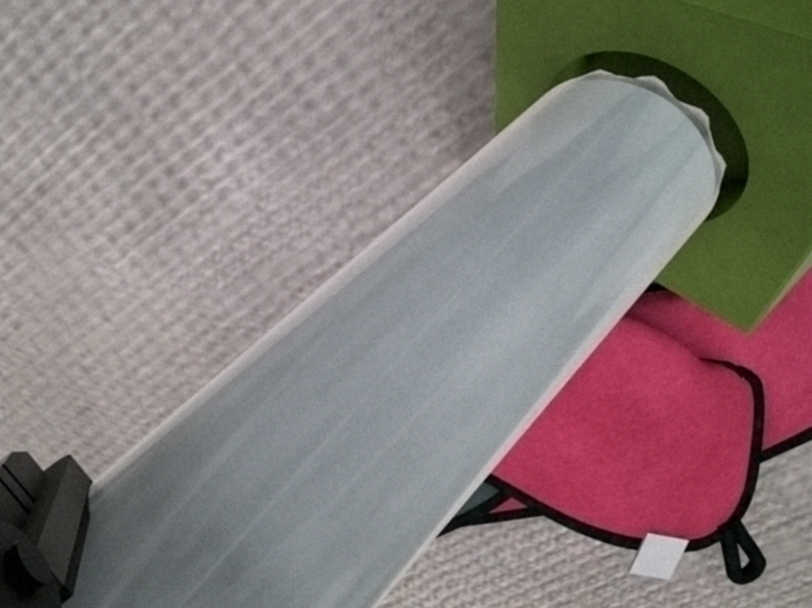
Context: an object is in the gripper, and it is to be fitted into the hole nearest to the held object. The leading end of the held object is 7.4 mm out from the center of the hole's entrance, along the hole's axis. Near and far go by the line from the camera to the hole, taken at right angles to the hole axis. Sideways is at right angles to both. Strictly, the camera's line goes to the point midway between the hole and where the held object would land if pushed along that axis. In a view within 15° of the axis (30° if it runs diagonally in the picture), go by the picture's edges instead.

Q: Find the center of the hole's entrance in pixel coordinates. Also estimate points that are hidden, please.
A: [634, 143]

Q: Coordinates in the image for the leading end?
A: [620, 156]

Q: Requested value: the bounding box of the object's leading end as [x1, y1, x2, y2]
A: [535, 68, 725, 232]

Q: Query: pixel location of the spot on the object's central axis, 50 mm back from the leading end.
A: [495, 280]

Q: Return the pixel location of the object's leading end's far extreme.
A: [569, 204]

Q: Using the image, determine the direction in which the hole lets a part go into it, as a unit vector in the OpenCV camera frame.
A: [0.74, -0.65, 0.18]

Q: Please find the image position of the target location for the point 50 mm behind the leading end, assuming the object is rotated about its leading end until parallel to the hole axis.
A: [477, 292]

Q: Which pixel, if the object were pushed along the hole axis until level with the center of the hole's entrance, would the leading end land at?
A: [639, 137]

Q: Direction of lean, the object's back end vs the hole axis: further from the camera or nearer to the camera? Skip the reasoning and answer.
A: Nearer

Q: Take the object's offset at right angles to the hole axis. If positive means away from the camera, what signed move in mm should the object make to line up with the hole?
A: +2.8 mm
